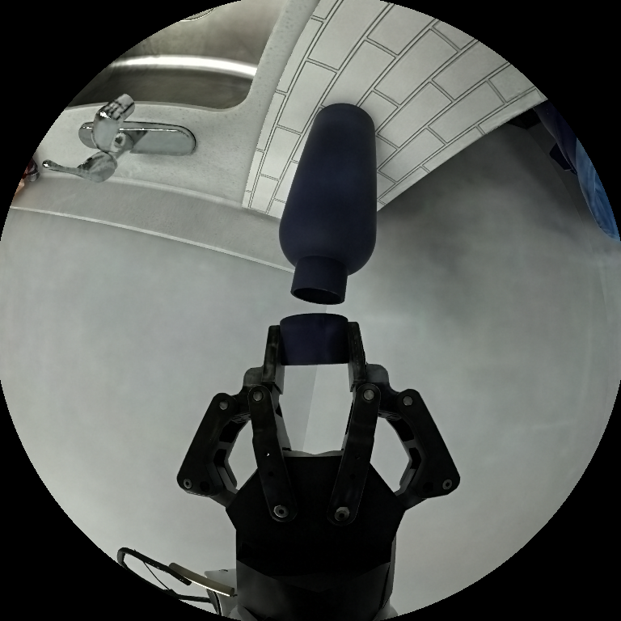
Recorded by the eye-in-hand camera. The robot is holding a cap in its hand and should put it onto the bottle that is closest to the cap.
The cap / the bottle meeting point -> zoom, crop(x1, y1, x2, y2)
crop(240, 260, 390, 410)
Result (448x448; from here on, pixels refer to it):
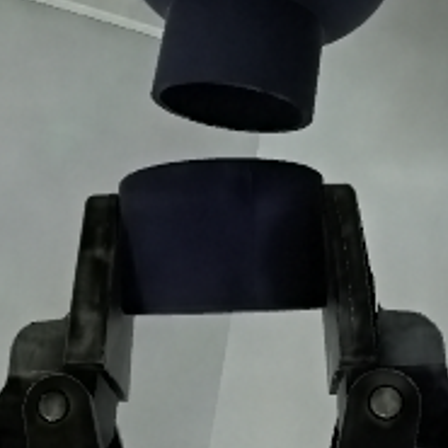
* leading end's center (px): [220, 181]
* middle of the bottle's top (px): [231, 109]
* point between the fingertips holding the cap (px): [223, 205]
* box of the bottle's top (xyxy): [150, 79, 312, 133]
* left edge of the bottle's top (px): [150, 96]
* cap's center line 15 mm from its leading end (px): [223, 253]
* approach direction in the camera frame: [0.16, -0.96, 0.22]
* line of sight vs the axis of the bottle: 74 degrees
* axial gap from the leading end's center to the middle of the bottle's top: 17.4 mm
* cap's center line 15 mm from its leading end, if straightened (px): [209, 252]
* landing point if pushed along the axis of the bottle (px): [233, 102]
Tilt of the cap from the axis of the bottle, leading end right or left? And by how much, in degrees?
11 degrees left
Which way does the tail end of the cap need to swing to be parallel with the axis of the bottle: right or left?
left
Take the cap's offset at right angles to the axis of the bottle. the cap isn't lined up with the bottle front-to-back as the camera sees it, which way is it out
forward, toward the camera
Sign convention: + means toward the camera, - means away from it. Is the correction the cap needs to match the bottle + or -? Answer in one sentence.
The correction is -.
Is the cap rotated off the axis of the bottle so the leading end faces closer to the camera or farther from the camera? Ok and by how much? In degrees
2 degrees farther
